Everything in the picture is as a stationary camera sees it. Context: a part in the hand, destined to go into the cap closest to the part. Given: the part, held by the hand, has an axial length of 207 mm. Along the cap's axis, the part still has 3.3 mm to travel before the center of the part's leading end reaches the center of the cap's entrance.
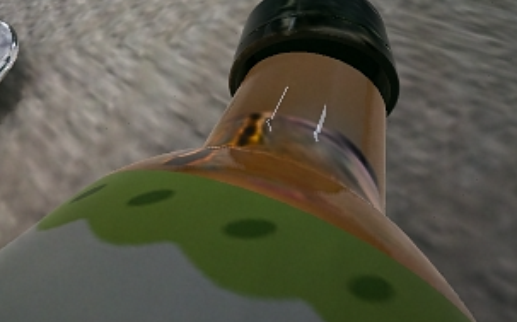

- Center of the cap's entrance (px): (308, 93)
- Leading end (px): (308, 105)
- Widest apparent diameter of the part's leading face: 147 px
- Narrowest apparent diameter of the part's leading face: 95 px
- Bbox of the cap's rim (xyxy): [235, 38, 390, 139]
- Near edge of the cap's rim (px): (309, 37)
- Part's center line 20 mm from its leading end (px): (282, 190)
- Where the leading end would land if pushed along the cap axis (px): (309, 93)
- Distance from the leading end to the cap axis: 0.3 mm
